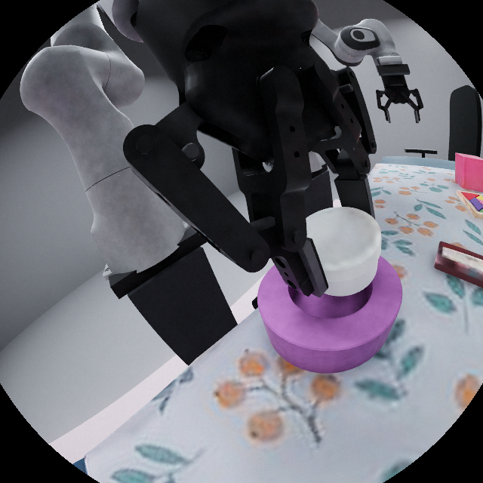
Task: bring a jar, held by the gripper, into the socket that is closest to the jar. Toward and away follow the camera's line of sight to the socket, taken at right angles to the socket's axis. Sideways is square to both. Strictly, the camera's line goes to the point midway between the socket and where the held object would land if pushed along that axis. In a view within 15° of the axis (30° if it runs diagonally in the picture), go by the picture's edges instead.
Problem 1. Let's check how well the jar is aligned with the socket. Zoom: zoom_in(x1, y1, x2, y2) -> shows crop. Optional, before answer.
zoom_in(260, 160, 460, 360)
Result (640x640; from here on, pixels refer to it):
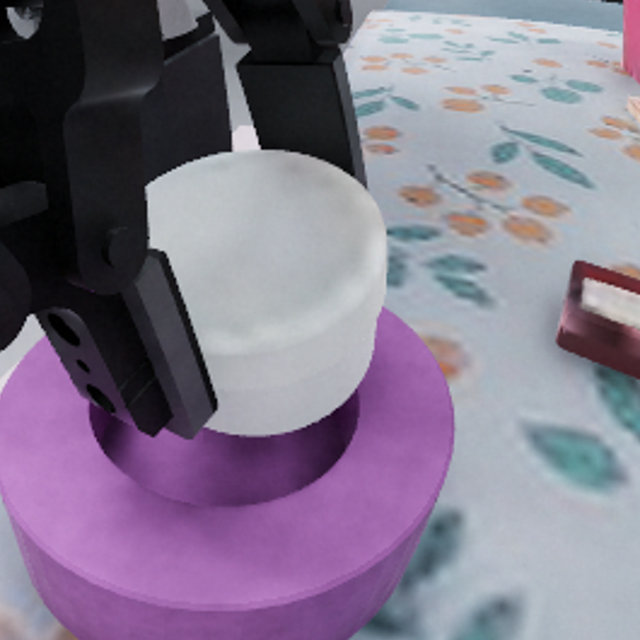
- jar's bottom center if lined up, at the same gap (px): [223, 367]
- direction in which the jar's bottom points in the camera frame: [0.44, 0.74, 0.51]
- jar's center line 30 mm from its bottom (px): [238, 227]
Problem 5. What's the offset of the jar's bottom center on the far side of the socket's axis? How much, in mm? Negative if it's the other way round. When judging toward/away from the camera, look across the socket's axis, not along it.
9.8
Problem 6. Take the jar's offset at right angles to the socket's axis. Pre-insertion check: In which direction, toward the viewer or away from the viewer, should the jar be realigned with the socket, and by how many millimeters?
Toward the viewer, 9.8 mm
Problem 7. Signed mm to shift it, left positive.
7.3 mm
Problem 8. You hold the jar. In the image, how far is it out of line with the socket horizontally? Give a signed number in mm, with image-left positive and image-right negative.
-7.3 mm
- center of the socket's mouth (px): [223, 392]
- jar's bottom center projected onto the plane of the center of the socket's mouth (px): [256, 361]
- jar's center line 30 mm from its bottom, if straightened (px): [255, 209]
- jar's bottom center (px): [257, 336]
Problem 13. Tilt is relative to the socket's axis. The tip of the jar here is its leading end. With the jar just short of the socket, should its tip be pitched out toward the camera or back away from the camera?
Out toward the camera
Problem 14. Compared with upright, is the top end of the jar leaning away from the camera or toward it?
toward
